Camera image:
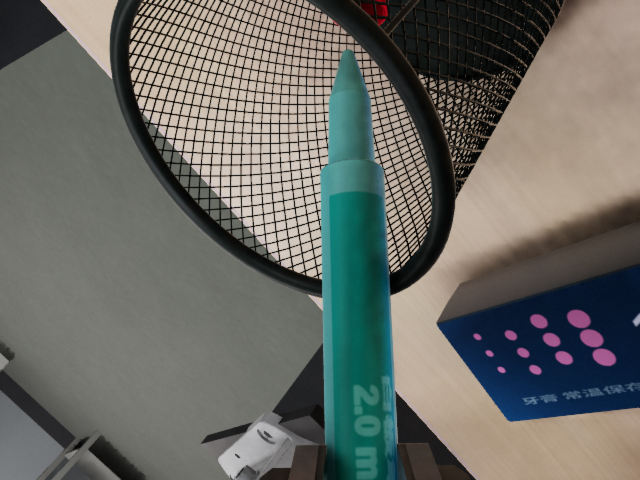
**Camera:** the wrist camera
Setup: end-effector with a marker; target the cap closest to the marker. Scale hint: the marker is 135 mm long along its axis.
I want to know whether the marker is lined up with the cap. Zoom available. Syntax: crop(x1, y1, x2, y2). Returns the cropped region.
crop(250, 0, 420, 170)
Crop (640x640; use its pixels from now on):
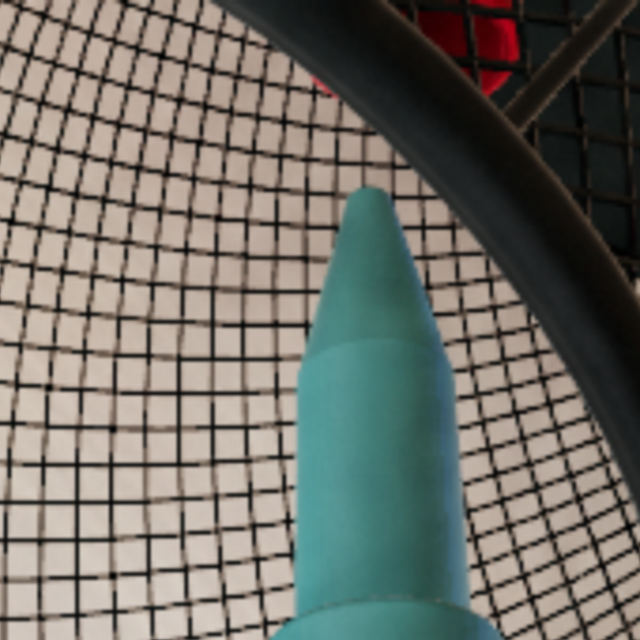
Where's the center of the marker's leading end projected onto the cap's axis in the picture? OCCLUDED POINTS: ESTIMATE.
[402, 196]
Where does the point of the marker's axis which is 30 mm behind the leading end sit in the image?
[381, 576]
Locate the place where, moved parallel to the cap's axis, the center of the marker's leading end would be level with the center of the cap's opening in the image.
[375, 49]
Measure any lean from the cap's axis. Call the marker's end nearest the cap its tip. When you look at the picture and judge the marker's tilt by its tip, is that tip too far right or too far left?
The tip is too far left.
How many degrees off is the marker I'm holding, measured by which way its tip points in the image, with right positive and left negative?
-4°
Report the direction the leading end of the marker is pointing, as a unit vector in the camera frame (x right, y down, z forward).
[-0.02, -0.95, 0.32]
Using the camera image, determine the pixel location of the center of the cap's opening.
[408, 50]
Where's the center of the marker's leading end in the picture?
[368, 195]
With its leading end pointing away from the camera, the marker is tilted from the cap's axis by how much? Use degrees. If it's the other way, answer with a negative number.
-1
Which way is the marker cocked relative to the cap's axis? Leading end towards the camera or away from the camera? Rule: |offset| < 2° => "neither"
neither
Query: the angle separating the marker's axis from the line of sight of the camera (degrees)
56°
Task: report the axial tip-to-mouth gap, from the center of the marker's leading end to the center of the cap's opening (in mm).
12.4 mm
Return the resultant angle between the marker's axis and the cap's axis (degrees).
4°
